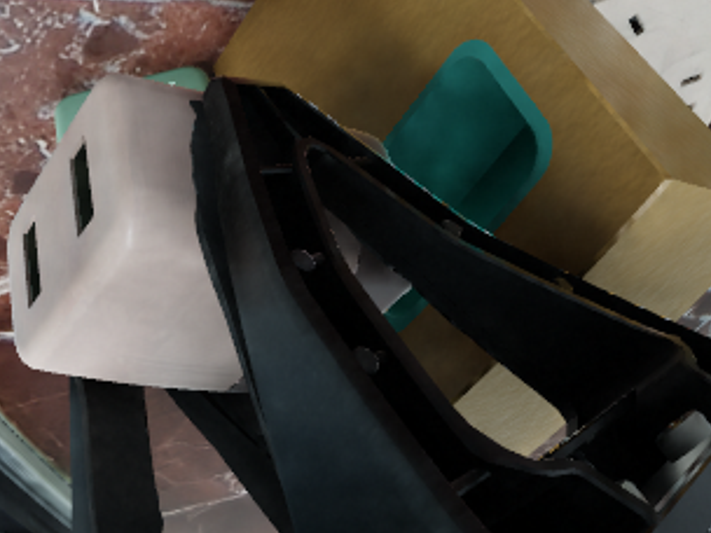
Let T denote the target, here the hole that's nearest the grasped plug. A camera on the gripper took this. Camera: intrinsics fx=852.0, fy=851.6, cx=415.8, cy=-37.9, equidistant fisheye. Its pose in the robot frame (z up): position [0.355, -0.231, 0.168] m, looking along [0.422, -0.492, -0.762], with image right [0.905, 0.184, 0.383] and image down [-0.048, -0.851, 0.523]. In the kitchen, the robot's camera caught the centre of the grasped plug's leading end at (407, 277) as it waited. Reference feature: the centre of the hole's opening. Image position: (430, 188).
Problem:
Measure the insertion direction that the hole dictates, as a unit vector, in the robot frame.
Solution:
[0.90, -0.44, 0.00]
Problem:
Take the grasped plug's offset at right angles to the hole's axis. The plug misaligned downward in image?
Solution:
Yes
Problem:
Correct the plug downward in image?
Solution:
No
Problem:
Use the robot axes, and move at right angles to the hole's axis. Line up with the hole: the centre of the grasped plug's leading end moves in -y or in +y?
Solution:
+y
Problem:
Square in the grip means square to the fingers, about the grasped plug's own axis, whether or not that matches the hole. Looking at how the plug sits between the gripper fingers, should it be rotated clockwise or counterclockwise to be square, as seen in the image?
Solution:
Counterclockwise
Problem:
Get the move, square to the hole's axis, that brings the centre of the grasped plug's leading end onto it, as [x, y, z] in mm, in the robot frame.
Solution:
[5.6, 11.4, -9.2]
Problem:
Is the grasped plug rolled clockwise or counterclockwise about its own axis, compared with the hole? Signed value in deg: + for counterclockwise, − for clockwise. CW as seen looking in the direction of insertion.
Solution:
-7
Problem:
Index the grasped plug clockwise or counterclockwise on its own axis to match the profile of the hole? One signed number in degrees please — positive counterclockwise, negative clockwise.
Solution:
7
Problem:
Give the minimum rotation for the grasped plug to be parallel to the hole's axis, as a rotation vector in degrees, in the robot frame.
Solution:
[-1, -2, 0]
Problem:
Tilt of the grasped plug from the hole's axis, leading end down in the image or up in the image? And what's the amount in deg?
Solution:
Up, 1 degree
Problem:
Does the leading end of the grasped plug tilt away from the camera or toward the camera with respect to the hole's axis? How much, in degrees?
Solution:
Away, 1 degree
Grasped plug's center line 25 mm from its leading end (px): (283, 263)
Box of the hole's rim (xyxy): [335, 42, 550, 331]
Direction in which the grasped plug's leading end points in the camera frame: [0.72, 0.32, 0.62]
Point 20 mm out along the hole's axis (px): (335, 165)
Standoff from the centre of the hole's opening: 0.2 mm
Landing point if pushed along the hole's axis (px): (408, 277)
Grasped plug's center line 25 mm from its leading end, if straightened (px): (282, 259)
